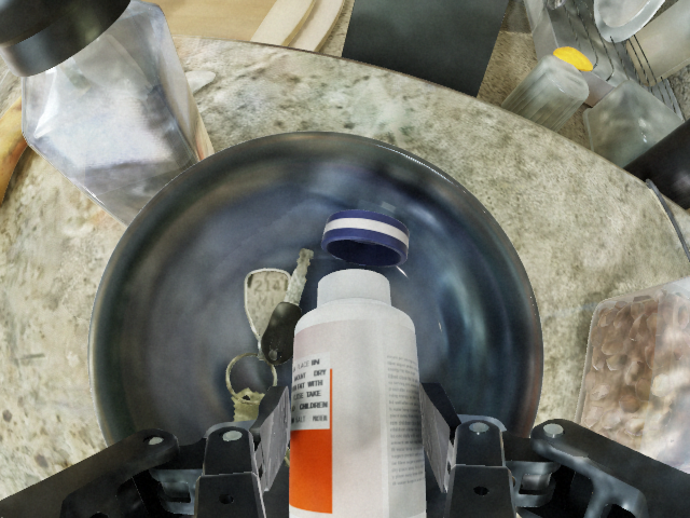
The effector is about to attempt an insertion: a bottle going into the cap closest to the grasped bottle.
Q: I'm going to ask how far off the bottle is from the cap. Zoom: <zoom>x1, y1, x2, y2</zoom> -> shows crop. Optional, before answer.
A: <zoom>130, 148, 500, 518</zoom>
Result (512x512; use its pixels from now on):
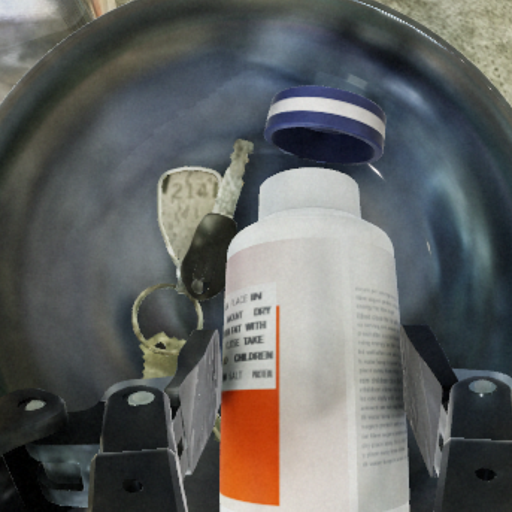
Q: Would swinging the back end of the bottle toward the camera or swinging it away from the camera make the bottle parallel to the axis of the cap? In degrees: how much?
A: Away, 15.6 deg
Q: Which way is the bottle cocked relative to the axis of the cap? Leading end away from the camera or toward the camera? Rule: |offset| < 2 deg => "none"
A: Away
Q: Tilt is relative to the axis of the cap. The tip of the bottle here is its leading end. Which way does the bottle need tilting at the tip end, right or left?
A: Right
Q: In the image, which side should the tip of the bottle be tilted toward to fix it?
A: Right
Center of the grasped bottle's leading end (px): (309, 192)
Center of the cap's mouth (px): (322, 146)
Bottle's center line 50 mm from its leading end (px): (312, 350)
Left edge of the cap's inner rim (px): (270, 137)
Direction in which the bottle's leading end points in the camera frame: [-0.01, -0.85, 0.53]
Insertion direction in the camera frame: [0.17, -0.94, 0.28]
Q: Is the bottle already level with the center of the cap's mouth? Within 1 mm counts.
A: No
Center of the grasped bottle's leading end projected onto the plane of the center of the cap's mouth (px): (317, 145)
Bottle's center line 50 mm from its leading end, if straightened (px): (281, 348)
